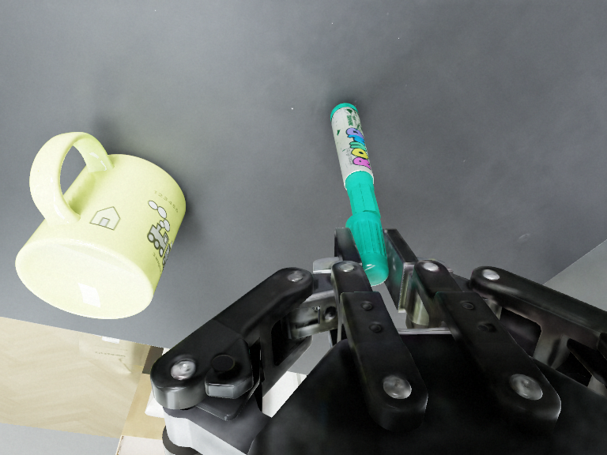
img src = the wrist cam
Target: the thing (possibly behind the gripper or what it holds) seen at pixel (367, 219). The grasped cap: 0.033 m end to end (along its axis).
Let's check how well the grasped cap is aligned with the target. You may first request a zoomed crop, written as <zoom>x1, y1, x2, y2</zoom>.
<zoom>310, 200, 430, 320</zoom>
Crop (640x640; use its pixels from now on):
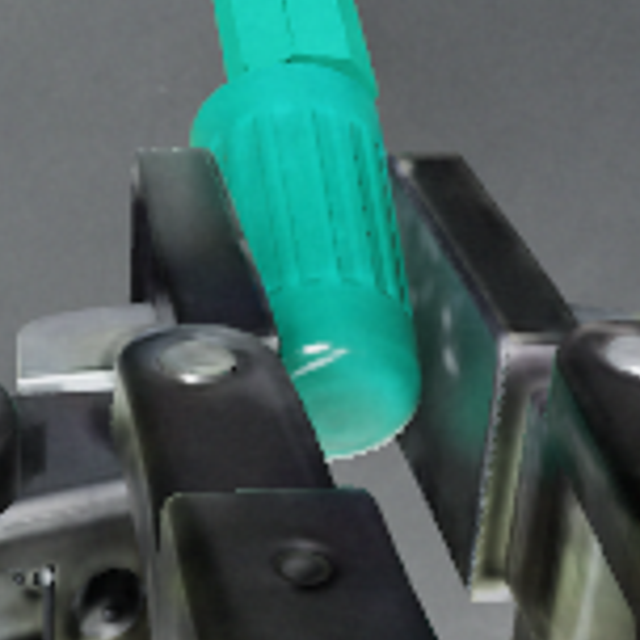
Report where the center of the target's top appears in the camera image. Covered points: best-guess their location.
x=306, y=107
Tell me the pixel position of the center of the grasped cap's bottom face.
x=282, y=132
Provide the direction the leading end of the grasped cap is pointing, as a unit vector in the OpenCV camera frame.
[0.01, -0.69, 0.73]
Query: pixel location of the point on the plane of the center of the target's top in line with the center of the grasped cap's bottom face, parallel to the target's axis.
x=280, y=124
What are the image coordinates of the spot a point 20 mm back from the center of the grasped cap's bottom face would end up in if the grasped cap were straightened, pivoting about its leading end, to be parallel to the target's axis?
x=315, y=292
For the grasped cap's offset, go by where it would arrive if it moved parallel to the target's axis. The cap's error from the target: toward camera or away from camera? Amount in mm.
Away from camera, 1.5 mm.
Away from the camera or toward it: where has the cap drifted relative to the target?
Away from it
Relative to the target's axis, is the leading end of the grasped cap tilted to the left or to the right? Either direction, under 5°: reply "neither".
neither
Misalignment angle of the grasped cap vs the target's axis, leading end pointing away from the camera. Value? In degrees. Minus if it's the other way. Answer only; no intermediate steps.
-1
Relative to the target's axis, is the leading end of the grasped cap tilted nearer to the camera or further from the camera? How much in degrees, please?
Nearer, 1°
